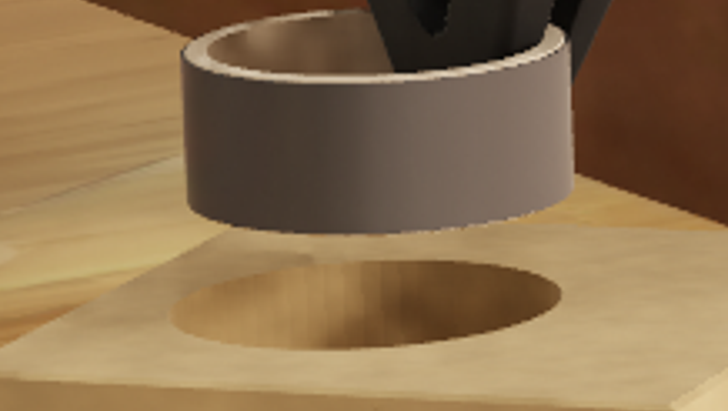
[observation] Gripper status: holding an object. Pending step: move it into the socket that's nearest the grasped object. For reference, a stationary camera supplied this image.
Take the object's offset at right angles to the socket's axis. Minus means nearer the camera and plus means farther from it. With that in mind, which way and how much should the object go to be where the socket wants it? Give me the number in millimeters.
-6 mm

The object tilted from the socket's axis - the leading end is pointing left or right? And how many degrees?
1° left

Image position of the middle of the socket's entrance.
(365, 304)

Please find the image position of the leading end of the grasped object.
(380, 196)

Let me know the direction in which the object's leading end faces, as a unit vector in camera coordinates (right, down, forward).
[0.04, 0.98, 0.21]

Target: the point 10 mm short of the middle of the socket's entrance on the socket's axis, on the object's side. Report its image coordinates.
(360, 218)

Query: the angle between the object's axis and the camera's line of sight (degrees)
78

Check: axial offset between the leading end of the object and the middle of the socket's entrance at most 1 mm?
No

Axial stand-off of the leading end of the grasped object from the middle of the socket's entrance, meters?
0.011 m

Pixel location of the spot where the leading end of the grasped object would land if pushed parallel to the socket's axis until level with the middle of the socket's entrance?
(385, 290)
